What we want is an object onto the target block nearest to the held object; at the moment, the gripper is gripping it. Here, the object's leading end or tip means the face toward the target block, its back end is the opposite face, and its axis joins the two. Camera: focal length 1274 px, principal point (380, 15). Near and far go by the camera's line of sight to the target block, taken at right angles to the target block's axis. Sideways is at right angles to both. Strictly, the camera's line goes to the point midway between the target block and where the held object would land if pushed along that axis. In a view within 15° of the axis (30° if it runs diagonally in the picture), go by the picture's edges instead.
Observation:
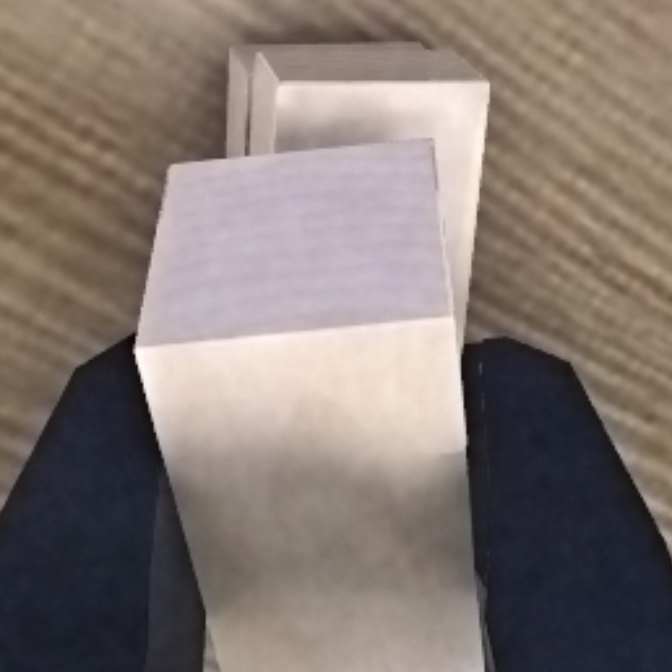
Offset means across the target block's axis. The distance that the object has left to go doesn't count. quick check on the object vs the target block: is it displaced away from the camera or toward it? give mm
toward the camera, 3.5 mm
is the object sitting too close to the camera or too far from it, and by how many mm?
too close to the camera, 3.5 mm
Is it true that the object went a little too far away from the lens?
No
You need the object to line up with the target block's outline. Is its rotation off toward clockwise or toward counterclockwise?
It's off toward counterclockwise.
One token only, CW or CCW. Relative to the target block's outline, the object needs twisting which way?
CW
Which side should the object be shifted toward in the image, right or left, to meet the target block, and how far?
Right, 7.0 mm
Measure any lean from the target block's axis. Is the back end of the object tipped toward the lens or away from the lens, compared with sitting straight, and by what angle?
Away from the lens, 8°
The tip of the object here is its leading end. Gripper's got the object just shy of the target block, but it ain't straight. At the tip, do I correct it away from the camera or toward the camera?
Away
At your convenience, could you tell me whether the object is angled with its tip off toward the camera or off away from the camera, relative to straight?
Toward
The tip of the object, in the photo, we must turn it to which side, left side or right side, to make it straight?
left
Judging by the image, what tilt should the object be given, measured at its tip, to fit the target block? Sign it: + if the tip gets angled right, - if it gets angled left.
-19°
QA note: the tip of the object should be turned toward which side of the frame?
Left
